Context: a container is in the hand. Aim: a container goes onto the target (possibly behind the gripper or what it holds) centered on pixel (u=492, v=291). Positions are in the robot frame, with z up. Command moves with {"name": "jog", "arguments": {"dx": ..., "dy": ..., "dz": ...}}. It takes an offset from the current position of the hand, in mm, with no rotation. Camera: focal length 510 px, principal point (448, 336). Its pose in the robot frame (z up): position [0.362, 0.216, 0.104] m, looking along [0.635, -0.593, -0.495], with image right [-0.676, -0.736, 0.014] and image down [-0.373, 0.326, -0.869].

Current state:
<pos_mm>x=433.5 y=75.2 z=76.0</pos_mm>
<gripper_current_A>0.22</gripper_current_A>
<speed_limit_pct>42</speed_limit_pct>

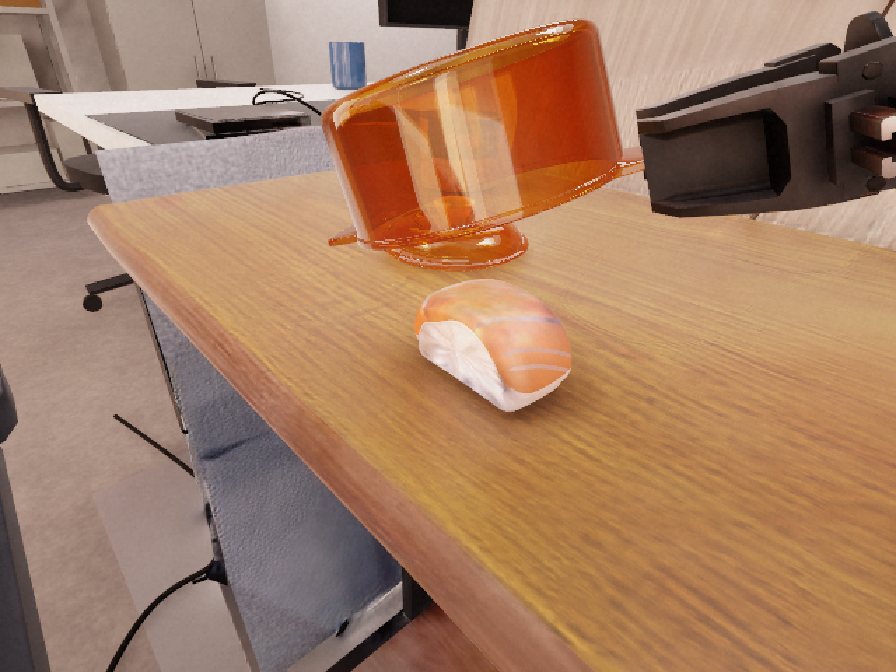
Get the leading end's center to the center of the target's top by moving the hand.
{"name": "jog", "arguments": {"dx": -5.9, "dy": 1.6, "dz": -29.0}}
